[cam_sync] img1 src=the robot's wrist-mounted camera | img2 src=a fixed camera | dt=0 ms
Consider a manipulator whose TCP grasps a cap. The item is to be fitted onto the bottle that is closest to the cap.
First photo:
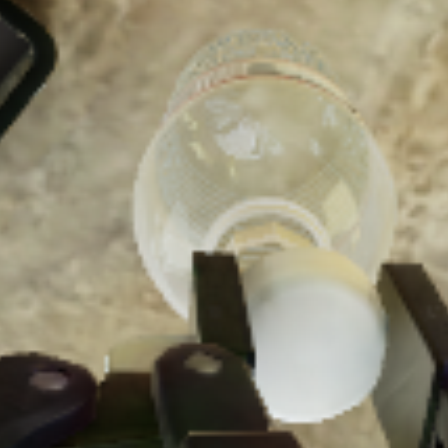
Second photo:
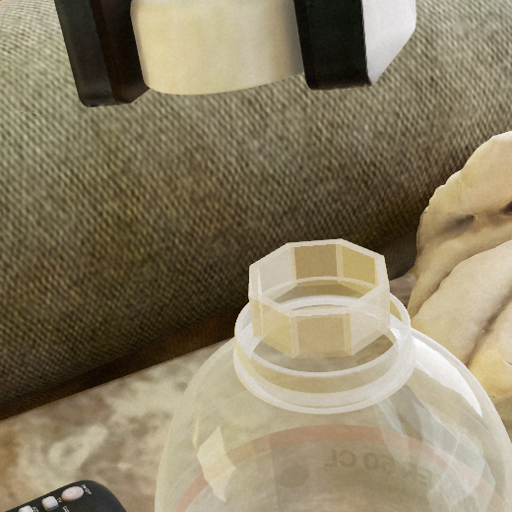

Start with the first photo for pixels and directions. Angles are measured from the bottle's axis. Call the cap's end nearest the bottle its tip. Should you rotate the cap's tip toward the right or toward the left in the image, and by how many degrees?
Toward the right, 5.0°
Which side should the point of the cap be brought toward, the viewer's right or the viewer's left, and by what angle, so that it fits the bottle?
The viewer's right, 5.0°
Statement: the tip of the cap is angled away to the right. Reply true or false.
false
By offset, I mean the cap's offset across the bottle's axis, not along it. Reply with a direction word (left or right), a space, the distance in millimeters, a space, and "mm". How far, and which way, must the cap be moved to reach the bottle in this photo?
left 5 mm
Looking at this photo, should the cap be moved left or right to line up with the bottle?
It should be moved left.
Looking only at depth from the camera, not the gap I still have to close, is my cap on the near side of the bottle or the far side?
It's on the near side.
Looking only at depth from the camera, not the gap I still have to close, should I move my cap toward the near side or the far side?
Toward the far side.
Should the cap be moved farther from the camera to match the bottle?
Yes
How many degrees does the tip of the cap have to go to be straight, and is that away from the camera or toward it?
3.8°, away from the camera
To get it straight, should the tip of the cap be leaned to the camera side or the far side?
Lean it 3.8° to the far side.
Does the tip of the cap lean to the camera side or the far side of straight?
It leans to the camera side, by 3.8°.
